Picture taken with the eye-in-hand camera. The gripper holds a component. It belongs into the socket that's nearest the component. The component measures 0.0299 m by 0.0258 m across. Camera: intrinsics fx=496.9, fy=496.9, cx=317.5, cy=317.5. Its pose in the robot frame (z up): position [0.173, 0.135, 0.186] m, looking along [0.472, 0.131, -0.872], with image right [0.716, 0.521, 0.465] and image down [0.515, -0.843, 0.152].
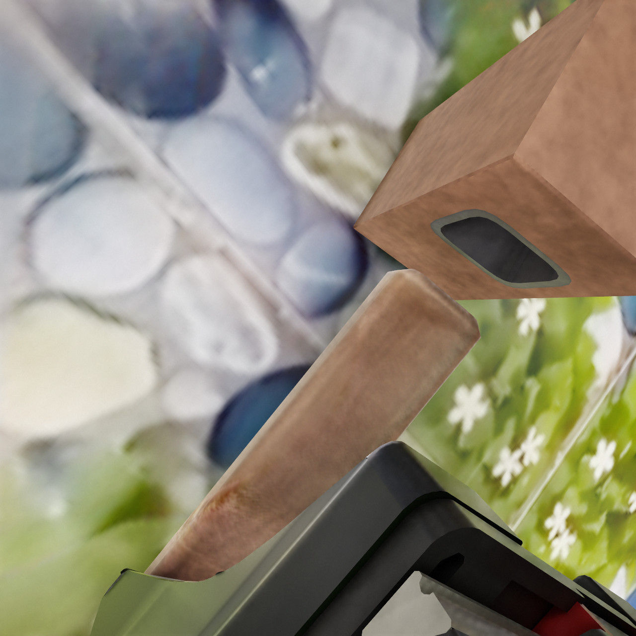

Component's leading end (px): (437,295)
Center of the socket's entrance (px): (496,252)
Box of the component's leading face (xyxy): [393, 264, 488, 327]
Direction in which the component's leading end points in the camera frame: [0.63, -0.78, 0.00]
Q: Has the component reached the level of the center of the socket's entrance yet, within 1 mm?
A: No
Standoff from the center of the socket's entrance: 18.7 mm
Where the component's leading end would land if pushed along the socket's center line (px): (468,242)
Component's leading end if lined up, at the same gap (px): (465,307)
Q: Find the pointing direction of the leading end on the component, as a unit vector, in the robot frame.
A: [0.05, 0.98, 0.17]
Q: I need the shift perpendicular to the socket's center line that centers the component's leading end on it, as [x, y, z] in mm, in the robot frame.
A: [4.6, 0.0, 7.2]
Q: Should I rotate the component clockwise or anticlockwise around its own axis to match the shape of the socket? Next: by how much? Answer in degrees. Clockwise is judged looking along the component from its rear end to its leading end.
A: Clockwise, 9 degrees
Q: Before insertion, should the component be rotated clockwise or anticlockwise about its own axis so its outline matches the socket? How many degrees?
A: Clockwise, 9 degrees
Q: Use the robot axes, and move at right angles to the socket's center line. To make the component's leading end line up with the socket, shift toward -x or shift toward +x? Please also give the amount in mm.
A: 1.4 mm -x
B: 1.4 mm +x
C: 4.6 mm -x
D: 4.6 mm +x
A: D
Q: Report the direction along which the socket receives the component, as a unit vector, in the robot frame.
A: [0.00, 1.00, 0.00]
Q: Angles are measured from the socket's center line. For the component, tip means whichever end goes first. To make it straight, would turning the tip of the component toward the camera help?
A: No
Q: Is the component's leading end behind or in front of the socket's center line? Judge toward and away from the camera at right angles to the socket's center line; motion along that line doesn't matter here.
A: Behind
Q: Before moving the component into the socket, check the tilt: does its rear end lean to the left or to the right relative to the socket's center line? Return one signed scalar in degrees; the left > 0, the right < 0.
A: 9
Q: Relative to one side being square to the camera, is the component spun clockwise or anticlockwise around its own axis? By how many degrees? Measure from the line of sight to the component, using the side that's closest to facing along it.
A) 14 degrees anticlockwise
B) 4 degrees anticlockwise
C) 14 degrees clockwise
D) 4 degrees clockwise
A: C
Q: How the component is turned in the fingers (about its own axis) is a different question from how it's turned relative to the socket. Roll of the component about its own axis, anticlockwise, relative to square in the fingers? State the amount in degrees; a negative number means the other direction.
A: 23
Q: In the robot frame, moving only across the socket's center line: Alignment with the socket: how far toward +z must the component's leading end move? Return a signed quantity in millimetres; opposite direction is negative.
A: 7.2
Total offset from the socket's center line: 8.6 mm
